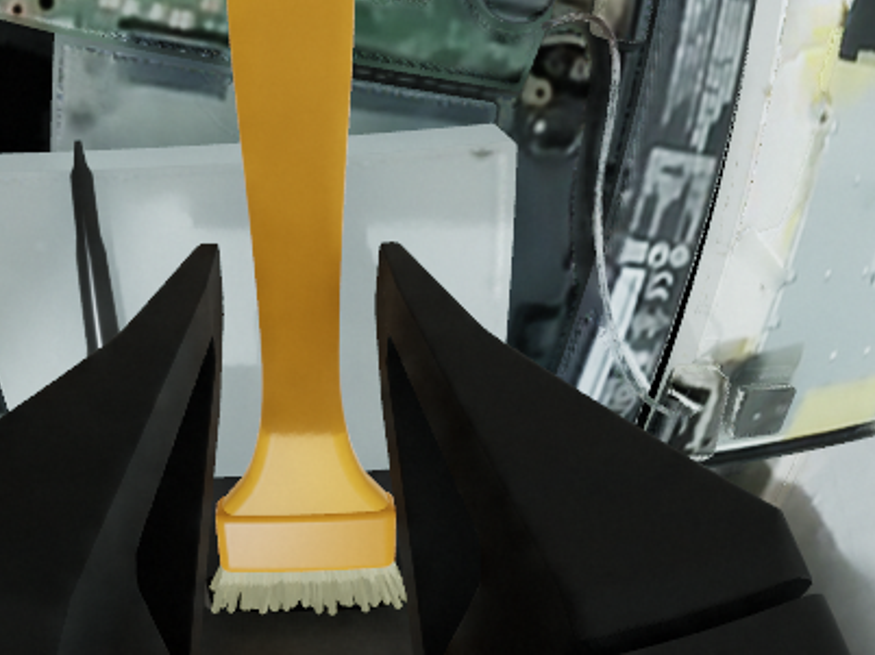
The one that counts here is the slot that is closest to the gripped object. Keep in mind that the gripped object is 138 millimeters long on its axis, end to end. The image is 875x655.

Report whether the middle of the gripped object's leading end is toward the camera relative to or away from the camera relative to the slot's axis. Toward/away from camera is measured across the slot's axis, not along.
toward
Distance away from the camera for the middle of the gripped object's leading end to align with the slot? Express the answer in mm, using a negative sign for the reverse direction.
6.1
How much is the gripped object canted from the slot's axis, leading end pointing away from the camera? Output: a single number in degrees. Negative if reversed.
-7
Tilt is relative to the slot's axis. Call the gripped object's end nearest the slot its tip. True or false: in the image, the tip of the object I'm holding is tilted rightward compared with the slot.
False
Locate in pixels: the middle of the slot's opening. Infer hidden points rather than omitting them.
[304, 591]
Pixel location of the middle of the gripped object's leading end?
[309, 602]
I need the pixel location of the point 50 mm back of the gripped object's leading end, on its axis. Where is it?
[302, 390]
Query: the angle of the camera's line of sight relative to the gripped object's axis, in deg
45 degrees
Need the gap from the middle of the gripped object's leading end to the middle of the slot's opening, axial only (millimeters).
3.5 mm
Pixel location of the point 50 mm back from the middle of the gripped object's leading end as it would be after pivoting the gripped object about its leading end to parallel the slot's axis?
[293, 410]
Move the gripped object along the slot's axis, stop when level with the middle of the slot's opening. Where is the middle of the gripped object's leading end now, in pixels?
[310, 612]
